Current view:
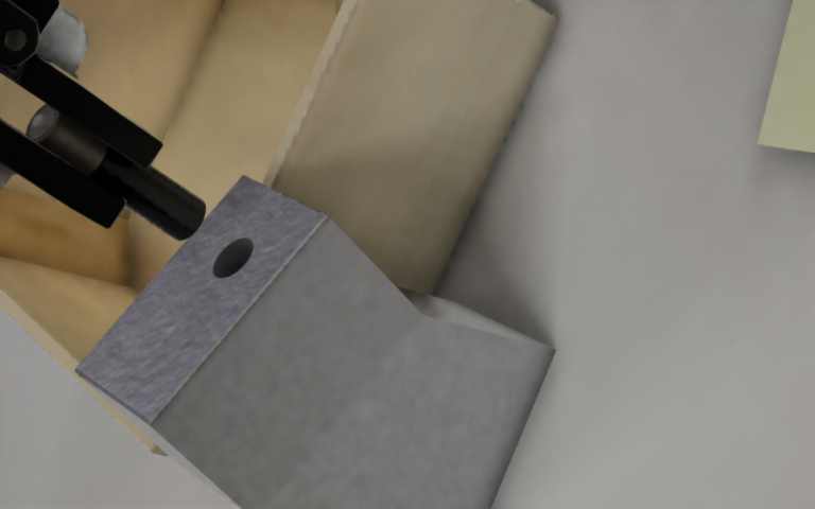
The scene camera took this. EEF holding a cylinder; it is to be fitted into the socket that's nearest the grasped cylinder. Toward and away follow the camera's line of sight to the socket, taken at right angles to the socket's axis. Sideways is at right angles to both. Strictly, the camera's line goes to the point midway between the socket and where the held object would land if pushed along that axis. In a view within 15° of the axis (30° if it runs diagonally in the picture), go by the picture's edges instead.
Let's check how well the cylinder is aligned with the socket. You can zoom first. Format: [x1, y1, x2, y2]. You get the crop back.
[40, 60, 280, 300]
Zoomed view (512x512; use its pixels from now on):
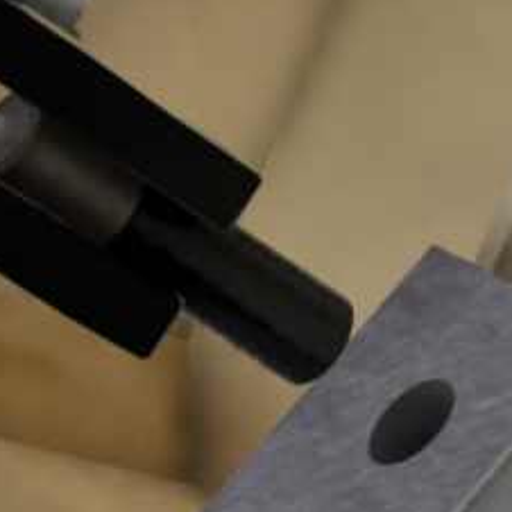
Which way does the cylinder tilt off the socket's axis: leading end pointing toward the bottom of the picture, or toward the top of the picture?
up
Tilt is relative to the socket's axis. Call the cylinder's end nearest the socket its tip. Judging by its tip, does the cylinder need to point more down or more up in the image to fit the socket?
down
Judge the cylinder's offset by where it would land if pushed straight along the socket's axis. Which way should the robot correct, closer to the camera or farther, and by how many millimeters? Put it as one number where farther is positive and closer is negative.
-3.2 mm
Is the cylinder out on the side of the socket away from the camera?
Yes
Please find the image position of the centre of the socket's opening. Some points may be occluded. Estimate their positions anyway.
(411,422)
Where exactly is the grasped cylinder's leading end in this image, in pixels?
(318,340)
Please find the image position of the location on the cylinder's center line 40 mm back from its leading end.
(29,151)
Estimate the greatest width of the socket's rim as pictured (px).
109 px
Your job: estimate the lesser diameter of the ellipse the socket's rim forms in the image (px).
55 px
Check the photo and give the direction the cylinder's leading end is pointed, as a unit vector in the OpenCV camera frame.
[0.66, 0.46, 0.60]
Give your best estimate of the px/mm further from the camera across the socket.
4.9
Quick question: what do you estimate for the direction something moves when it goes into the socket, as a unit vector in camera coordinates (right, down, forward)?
[0.57, 0.61, 0.55]
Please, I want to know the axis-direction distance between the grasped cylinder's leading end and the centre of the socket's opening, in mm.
12.8 mm
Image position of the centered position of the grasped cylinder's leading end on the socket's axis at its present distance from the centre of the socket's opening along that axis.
(334,345)
